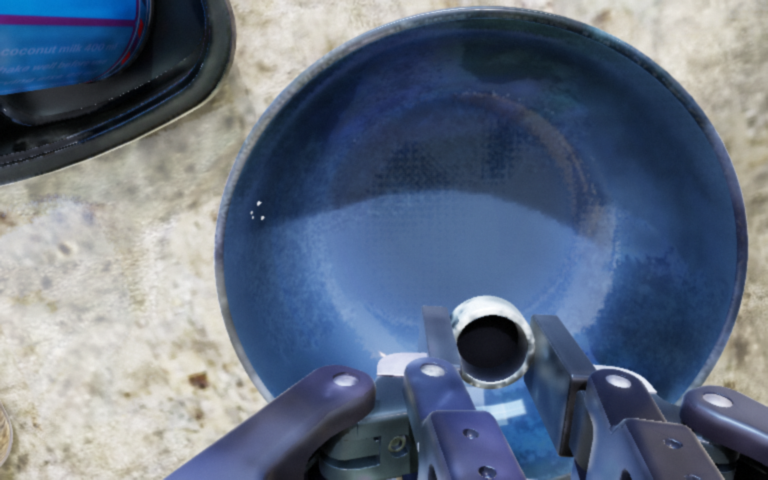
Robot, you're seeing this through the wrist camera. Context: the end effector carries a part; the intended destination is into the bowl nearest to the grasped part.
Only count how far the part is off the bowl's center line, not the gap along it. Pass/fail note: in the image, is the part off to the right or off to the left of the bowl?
Off to the right

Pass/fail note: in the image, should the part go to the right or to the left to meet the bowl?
To the left

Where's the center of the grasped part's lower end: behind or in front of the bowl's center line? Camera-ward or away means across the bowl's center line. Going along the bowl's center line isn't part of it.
Behind

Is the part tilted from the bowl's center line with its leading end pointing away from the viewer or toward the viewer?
Away

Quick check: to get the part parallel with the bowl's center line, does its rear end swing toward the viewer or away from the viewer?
Away
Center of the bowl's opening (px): [470, 288]
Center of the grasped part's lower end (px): [485, 334]
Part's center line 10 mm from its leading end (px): [491, 348]
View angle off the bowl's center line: 24°
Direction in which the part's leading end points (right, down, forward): [0.01, -0.20, 0.98]
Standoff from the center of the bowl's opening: 30.5 mm
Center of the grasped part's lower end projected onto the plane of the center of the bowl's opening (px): [477, 291]
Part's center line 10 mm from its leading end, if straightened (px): [488, 352]
